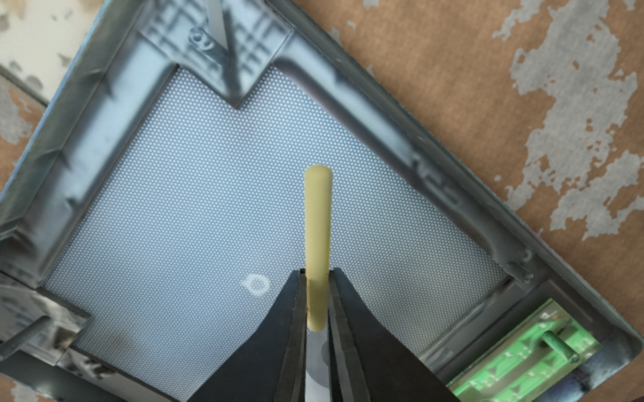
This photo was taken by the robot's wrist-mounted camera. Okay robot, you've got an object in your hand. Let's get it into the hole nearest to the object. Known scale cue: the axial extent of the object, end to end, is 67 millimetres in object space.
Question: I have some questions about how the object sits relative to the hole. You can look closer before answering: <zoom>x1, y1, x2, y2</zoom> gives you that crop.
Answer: <zoom>280, 262, 420, 402</zoom>
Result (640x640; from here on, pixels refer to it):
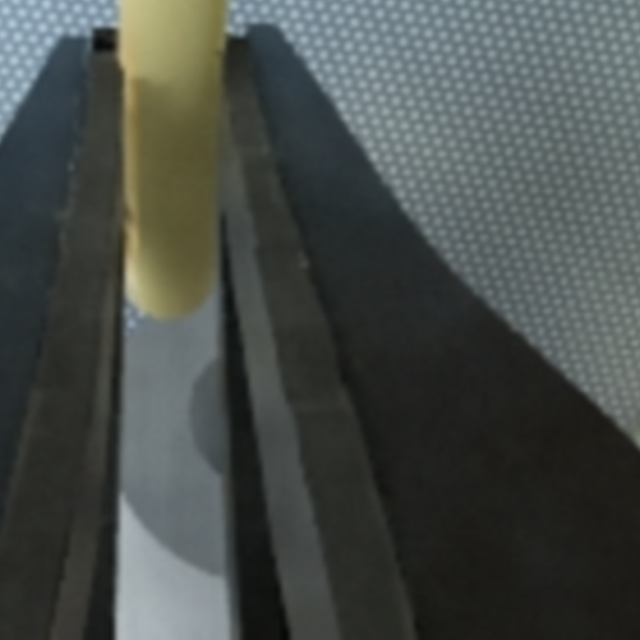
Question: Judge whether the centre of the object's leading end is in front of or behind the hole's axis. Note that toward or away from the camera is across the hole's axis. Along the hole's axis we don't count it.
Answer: In front
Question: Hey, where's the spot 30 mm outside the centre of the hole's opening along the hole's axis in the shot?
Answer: [271, 204]
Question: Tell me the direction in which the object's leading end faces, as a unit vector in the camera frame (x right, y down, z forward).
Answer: [-0.02, 0.88, 0.48]
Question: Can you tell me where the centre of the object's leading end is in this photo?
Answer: [168, 291]
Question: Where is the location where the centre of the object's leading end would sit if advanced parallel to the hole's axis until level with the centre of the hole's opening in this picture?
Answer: [166, 421]
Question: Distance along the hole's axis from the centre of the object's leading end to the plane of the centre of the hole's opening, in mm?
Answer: 19.5 mm
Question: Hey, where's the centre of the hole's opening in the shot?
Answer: [254, 414]
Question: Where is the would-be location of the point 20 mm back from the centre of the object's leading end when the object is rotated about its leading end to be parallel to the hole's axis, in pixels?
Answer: [171, 130]
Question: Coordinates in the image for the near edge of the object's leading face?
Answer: [165, 330]
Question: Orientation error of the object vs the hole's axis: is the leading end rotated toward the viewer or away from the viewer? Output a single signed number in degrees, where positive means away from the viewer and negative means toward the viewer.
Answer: -1
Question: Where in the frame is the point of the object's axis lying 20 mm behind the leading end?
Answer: [170, 127]
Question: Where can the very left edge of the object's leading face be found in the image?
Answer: [126, 288]
